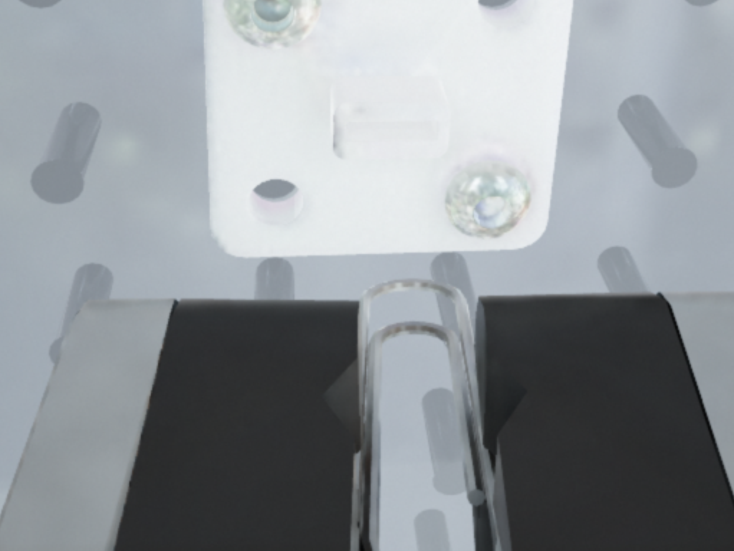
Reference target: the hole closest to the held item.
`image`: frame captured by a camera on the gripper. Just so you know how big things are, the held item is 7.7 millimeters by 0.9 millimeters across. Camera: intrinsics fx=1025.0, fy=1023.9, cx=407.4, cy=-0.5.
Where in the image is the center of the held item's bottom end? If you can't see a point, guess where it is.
(410, 282)
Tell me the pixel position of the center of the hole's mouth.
(392, 131)
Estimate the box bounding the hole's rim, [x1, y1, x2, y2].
[346, 121, 437, 141]
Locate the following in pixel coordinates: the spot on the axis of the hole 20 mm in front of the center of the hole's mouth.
(415, 242)
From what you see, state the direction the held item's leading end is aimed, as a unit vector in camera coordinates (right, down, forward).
[-0.02, -0.10, 0.99]
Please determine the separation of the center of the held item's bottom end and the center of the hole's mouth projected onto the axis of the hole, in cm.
3.30
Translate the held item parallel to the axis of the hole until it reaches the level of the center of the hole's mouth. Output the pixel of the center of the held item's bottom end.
(373, 83)
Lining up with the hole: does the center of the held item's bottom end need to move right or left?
right
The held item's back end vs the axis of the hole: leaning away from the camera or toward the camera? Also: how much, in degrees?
17 deg toward
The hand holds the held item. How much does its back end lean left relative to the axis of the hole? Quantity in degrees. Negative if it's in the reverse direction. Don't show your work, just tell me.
+3
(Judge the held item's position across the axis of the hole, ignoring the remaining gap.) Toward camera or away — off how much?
6.1 mm toward the camera.
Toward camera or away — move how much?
6.1 mm away from the camera.
